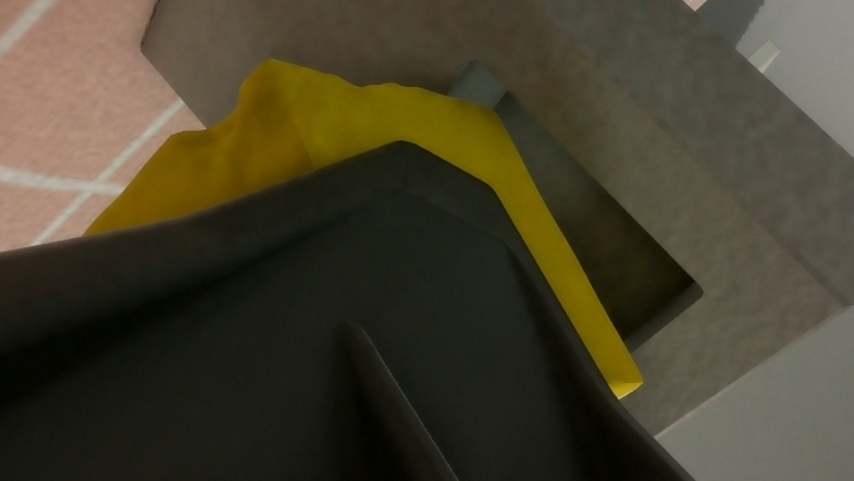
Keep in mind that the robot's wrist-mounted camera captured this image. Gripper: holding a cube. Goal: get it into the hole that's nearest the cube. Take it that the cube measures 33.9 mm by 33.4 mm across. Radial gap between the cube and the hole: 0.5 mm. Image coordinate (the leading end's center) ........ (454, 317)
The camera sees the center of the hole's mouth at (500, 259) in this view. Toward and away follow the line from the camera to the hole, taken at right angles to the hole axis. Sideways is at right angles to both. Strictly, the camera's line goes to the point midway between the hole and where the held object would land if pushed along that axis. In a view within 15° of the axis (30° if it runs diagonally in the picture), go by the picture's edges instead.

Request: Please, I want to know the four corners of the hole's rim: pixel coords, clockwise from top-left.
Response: (474, 55), (707, 292), (524, 438), (345, 234)
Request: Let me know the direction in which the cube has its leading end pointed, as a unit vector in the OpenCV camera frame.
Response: [0.67, 0.14, 0.73]
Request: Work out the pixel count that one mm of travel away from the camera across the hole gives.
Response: 6.4
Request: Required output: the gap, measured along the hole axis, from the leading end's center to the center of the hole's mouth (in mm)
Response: 10 mm
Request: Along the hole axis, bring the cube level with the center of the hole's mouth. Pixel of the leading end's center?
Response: (502, 280)
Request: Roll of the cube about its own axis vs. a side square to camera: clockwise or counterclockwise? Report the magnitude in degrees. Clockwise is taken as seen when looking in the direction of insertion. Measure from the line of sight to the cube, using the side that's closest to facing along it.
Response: counterclockwise, 32.5°
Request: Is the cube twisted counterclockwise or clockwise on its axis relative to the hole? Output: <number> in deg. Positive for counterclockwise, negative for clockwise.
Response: -3.8
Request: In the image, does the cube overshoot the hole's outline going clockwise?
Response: Yes.
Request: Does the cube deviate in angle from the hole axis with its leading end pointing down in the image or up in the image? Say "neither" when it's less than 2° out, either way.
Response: down
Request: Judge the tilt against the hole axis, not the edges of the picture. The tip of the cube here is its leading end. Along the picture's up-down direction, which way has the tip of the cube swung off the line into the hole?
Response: Downward
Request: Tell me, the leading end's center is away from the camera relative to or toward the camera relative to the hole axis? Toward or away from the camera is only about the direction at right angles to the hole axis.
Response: away
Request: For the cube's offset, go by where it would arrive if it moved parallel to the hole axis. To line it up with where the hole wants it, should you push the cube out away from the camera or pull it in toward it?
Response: Pull in
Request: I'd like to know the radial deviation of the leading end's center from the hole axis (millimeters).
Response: 3 mm
